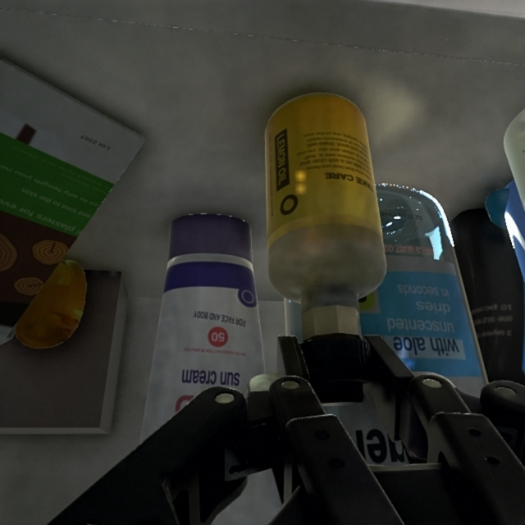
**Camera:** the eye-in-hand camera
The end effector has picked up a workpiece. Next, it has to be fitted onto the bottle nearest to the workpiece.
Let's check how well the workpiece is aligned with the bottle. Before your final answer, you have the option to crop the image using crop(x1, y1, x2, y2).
crop(240, 300, 360, 420)
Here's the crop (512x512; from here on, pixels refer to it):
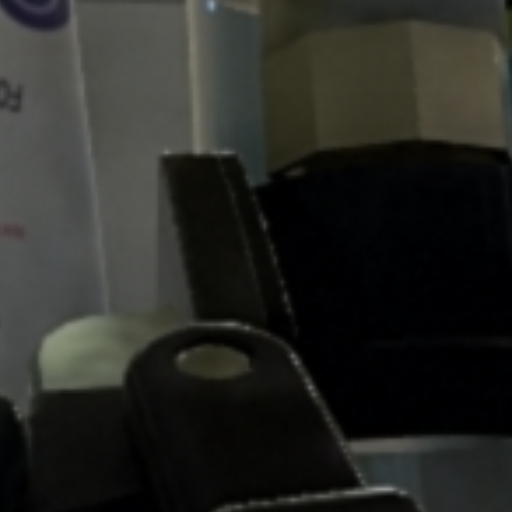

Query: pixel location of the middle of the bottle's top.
(394, 174)

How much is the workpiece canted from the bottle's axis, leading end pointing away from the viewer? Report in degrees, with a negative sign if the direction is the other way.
-3

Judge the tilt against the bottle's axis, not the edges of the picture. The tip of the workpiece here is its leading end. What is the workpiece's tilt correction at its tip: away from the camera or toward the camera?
The tip needs 3° away from the camera.

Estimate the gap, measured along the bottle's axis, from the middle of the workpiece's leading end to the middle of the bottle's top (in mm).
1.8 mm

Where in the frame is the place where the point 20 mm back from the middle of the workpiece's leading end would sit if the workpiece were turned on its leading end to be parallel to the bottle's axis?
(409, 435)

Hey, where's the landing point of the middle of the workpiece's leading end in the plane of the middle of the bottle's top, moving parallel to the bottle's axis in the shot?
(386, 174)

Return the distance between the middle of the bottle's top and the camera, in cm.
16.5 cm
